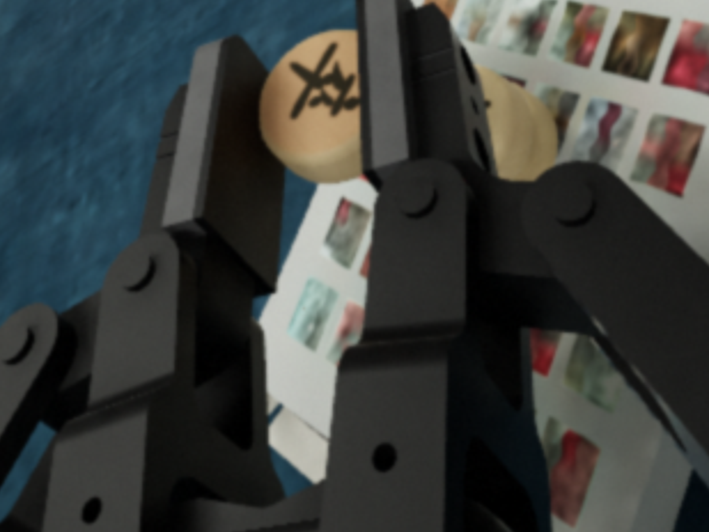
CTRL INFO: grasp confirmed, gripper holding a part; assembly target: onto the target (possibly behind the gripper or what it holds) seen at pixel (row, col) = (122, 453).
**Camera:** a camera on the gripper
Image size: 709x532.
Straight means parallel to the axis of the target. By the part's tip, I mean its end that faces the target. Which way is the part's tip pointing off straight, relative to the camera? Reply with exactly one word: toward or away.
away
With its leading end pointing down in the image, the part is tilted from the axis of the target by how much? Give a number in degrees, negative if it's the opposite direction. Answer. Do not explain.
16
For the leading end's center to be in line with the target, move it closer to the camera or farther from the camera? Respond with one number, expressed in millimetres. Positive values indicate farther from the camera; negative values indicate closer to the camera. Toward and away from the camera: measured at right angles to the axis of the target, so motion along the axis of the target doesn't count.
2.0
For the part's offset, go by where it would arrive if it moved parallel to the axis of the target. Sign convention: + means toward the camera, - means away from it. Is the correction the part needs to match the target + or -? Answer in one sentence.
The correction is -.
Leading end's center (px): [346, 118]
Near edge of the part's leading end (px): [400, 149]
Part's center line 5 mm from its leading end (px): [333, 103]
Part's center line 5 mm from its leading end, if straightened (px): [327, 109]
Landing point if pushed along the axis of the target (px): [444, 163]
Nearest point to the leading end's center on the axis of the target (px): [358, 73]
